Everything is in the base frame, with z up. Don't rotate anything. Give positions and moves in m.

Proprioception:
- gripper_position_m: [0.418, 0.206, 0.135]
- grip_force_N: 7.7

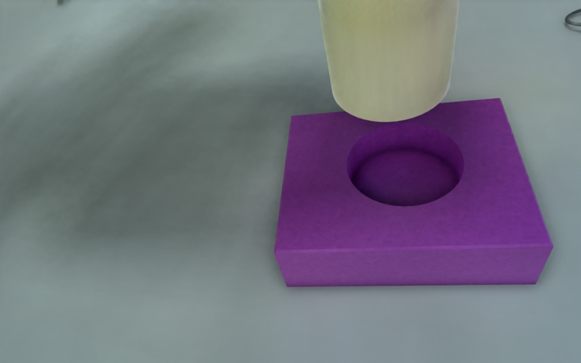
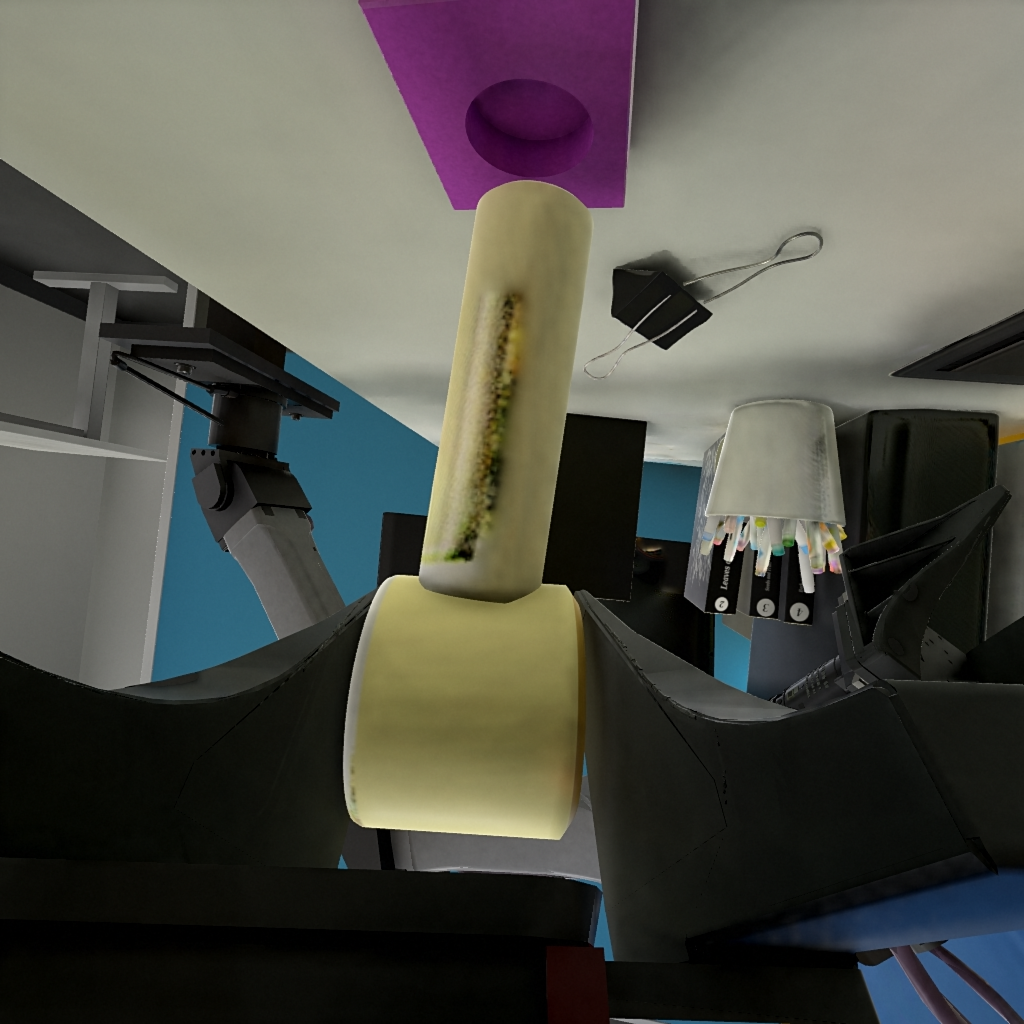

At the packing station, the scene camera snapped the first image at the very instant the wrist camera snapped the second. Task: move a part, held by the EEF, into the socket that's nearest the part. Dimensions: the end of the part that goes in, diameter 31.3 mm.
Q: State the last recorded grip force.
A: 7.7 N
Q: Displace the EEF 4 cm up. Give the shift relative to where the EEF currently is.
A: [0.000, 0.000, 0.040]
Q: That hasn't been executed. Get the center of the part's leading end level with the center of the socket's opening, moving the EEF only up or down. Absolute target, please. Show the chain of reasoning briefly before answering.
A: Now at [0.418, 0.206, 0.135]
Move by [0.000, 0.000, -0.024]
x: 0.418 + 0.000 = 0.418
y: 0.206 + 0.000 = 0.206
z: 0.135 - 0.024 = 0.111
=> [0.418, 0.206, 0.111]
